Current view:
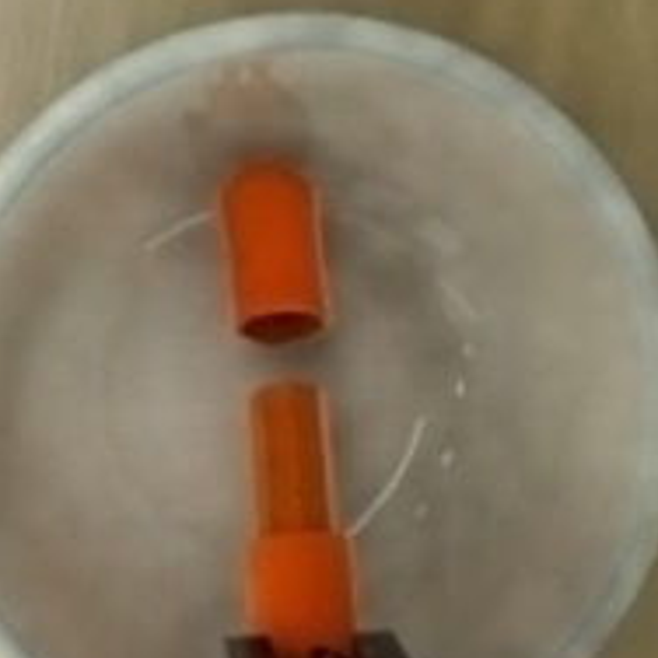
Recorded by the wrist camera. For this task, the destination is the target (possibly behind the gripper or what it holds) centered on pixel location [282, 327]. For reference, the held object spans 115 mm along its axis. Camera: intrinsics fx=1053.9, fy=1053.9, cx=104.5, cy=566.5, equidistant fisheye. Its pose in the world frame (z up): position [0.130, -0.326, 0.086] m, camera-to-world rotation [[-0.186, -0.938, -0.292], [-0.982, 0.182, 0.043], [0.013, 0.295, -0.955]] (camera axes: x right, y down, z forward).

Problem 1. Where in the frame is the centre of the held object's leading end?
(287, 396)

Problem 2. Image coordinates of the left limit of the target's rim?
(240, 331)

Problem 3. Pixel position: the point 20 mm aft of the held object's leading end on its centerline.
(296, 505)

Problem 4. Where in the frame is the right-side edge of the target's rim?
(323, 323)

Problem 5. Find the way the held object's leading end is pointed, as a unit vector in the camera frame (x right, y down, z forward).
[-0.02, -0.97, 0.24]

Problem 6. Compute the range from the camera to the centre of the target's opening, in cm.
19.0 cm

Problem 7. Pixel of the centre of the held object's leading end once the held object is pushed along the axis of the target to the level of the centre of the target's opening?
(280, 328)

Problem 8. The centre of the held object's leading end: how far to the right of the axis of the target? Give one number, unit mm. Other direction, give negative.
-0.3

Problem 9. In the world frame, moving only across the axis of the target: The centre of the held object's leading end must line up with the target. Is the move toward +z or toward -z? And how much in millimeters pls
0.5 mm +z

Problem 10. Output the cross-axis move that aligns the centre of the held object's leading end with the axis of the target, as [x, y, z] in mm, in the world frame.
[0.2, -0.2, 0.5]

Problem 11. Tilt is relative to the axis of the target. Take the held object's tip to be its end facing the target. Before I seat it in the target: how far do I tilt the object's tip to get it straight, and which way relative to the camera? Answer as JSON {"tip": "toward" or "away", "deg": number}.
{"tip": "toward", "deg": 5}

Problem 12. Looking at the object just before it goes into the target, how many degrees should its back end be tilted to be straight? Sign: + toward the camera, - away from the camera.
-5°

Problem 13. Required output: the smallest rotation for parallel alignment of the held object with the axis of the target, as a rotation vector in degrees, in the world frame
[0, -4, 1]

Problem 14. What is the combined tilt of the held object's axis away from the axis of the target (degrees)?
5
